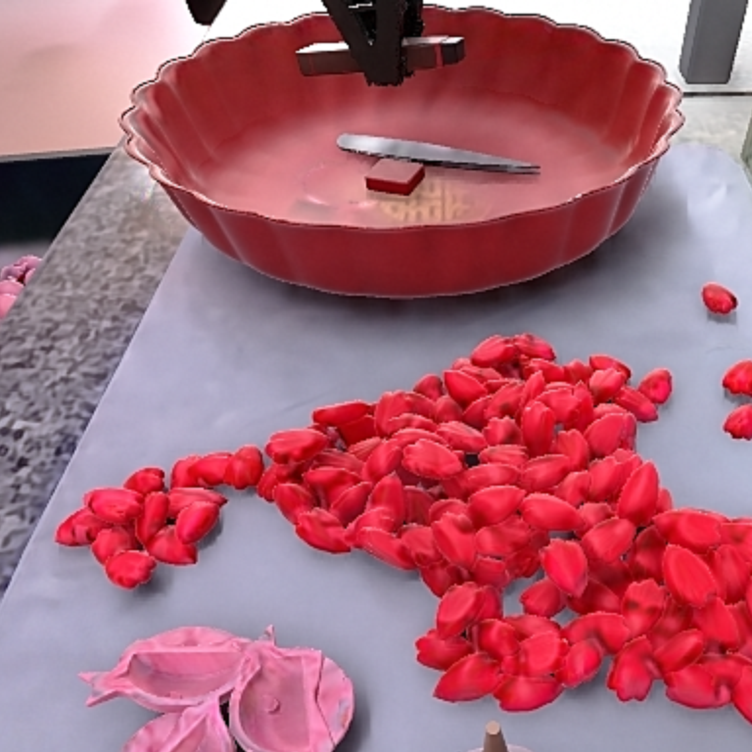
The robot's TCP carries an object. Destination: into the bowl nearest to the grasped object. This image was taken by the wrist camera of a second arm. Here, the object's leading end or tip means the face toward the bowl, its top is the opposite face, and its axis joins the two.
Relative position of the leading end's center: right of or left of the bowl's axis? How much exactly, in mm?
Left, 10 mm
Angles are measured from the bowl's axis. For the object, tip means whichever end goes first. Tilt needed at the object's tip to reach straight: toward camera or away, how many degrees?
Away, 8°
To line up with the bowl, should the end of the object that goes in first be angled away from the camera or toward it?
away
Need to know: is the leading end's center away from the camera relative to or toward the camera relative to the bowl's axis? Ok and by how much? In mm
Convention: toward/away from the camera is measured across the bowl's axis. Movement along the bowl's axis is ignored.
Unclear from this view: probably between 5 mm away and 15 mm away. I'd look again from closer, or from another side.
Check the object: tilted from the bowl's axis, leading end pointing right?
Yes
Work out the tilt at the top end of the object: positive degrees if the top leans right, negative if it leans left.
-4°
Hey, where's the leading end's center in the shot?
(383, 68)
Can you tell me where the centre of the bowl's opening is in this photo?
(409, 92)
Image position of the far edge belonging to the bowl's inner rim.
(397, 8)
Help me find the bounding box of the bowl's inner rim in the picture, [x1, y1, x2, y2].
[132, 8, 674, 224]
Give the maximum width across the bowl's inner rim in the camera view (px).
543 px
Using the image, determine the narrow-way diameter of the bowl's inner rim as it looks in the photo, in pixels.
216 px
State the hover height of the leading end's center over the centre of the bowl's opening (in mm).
7 mm
